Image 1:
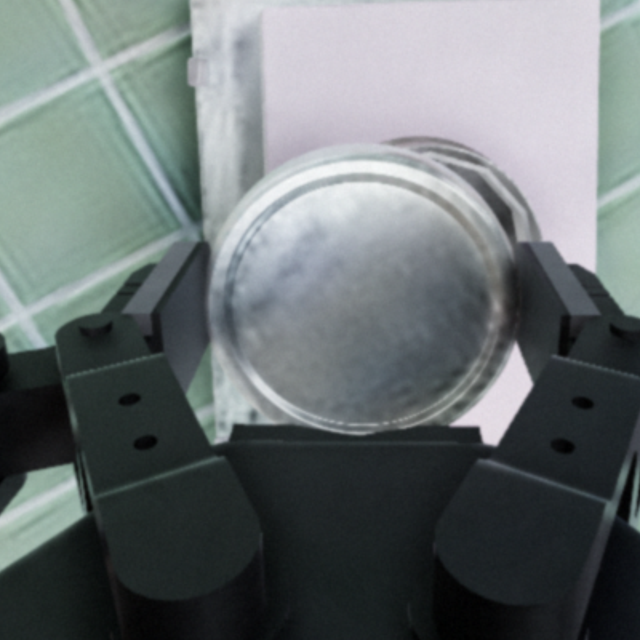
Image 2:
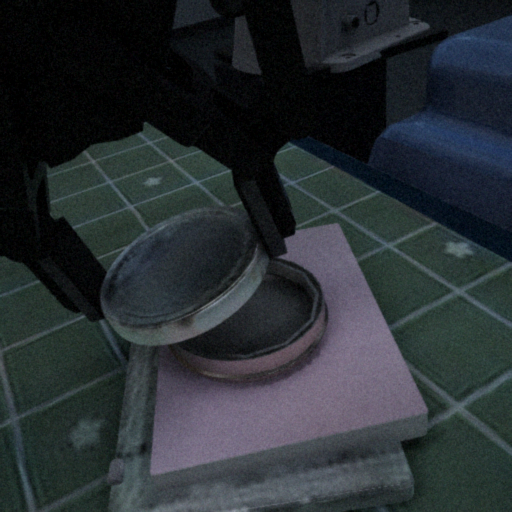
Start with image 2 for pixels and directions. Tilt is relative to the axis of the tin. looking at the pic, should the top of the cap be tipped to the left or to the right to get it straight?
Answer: right
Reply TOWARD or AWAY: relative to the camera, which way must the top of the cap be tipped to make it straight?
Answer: AWAY
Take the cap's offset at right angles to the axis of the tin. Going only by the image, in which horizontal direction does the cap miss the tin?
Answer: Leftward
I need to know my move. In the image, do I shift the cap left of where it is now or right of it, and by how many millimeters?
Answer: Right of it, 19.0 mm
